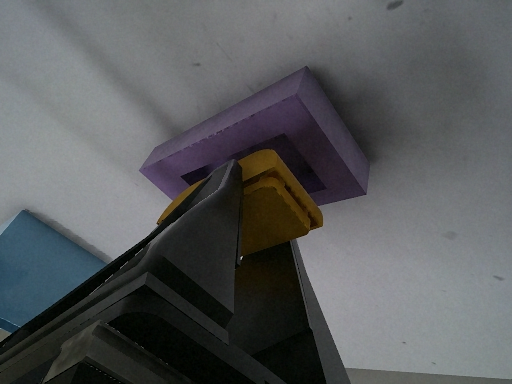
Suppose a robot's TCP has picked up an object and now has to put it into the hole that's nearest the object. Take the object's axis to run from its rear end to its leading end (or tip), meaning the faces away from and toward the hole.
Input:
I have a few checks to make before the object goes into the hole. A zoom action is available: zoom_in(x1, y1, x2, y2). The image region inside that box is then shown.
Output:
zoom_in(150, 70, 440, 360)
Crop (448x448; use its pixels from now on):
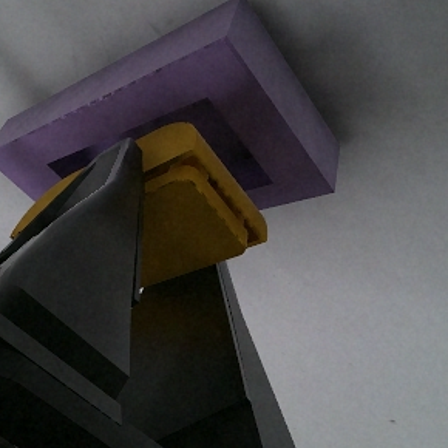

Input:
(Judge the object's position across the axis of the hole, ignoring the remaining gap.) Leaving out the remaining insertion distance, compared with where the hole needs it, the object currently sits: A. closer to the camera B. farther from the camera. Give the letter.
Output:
A

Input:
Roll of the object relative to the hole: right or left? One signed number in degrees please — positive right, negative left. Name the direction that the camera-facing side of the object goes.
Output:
-0.9

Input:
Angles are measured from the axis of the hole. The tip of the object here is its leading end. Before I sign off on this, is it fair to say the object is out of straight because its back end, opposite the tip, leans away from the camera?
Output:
No

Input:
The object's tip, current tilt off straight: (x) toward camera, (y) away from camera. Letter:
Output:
y

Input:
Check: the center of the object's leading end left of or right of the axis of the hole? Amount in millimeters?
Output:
Right, 0.6 mm

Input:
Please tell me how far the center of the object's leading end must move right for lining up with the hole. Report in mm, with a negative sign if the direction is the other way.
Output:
-0.6

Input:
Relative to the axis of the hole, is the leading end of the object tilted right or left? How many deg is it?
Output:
Left, 2.1°

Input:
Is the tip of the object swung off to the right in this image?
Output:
No.
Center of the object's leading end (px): (145, 192)
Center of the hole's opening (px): (151, 173)
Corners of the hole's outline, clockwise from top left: (46, 164), (207, 96), (274, 183), (112, 226)
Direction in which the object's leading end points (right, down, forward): [0.20, -0.64, 0.74]
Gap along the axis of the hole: 8.7 mm
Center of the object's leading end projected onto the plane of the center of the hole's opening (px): (154, 170)
